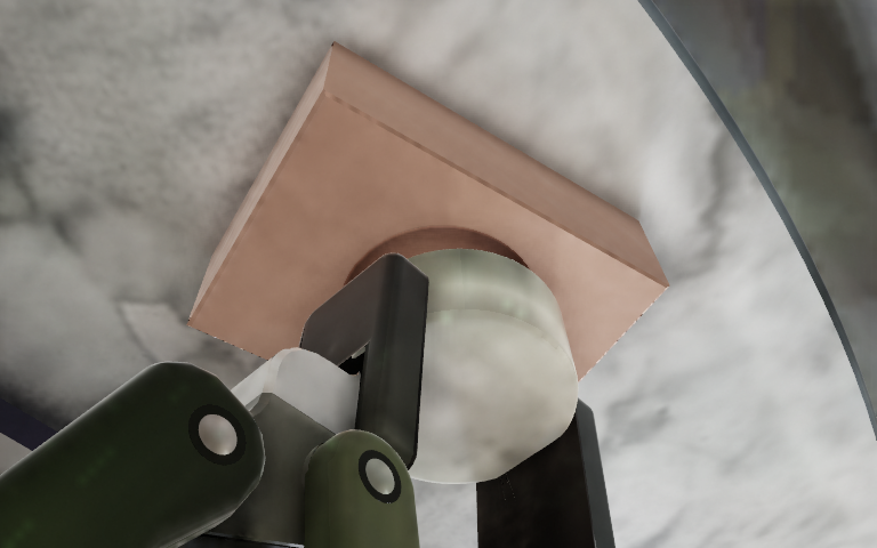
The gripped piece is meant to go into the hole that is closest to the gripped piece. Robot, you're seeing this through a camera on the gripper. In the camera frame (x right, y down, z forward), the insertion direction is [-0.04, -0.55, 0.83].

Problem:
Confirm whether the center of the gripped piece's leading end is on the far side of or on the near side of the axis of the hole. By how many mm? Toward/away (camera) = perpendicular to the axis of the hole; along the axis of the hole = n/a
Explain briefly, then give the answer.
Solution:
Leading end at (455,338), hole at (439,312)
Gap along the axis ≈ 13.9 mm
Pushed straight in, it lands at (451,292)
Its miss has a component of 19.4 px to the near side
Scale that way ≈ 4.4 px/mm
Offset = 19.4 / 4.4 = 4.4 mm
Answer: near side, 4.4 mm
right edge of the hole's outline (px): (540,305)
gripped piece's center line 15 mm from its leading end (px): (460,400)
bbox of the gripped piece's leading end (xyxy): [346, 248, 562, 417]
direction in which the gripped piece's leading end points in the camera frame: [-0.04, -0.57, 0.82]
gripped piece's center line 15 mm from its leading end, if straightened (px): (460,399)
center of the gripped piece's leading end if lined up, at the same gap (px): (442,360)
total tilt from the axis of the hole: 1 degree
